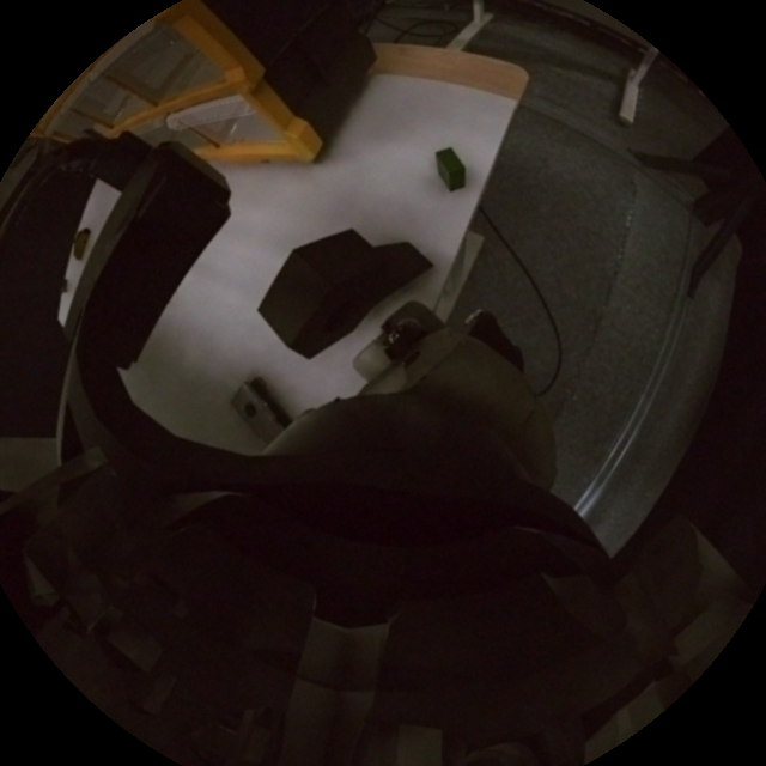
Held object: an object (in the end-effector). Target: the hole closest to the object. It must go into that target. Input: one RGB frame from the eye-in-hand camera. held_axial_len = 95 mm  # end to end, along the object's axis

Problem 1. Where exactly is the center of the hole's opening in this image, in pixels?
(344,314)

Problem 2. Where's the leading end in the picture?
(367,345)

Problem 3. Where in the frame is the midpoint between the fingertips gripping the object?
(400,374)

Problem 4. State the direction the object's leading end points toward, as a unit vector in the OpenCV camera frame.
[-0.68, -0.72, -0.14]

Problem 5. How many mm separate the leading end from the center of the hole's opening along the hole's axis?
21.2 mm

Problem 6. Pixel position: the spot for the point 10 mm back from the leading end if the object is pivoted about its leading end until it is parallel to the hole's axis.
(380,359)

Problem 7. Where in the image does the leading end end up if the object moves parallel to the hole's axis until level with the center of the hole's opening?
(342,318)

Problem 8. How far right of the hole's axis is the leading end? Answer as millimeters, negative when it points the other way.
-2.5

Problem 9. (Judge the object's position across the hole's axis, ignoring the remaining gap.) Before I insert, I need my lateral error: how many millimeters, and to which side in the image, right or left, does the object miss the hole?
2.5 mm, left

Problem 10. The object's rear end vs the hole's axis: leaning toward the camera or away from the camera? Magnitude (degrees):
away, 12.7°
